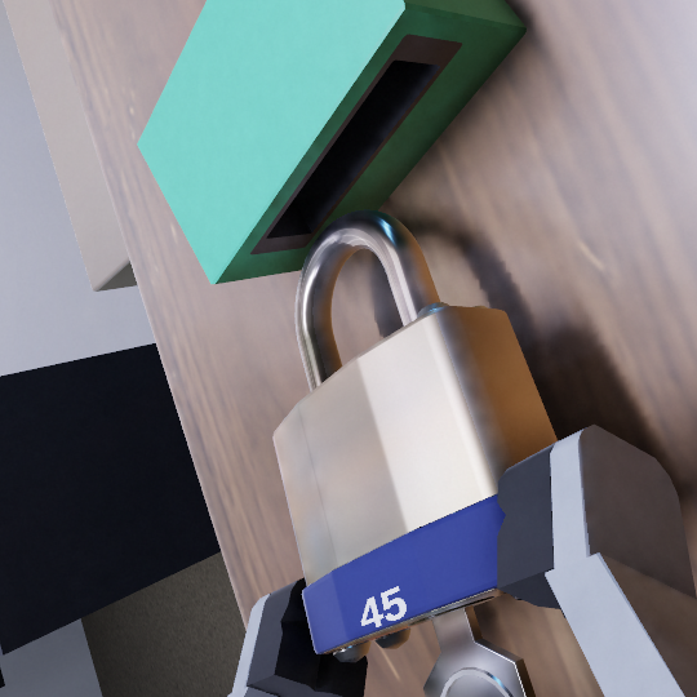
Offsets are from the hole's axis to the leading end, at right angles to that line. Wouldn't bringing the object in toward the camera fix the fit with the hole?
Yes
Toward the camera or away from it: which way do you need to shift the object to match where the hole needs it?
Toward
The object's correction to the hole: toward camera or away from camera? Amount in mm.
Toward camera, 15 mm.
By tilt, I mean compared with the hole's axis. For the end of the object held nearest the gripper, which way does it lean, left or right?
left
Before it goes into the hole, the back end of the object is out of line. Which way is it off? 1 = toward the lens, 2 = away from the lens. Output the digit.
1
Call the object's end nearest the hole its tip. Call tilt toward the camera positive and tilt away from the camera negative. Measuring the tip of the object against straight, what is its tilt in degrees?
-7.9°
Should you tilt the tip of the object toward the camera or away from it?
toward
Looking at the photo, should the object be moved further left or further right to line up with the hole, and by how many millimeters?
Further right, 9 mm
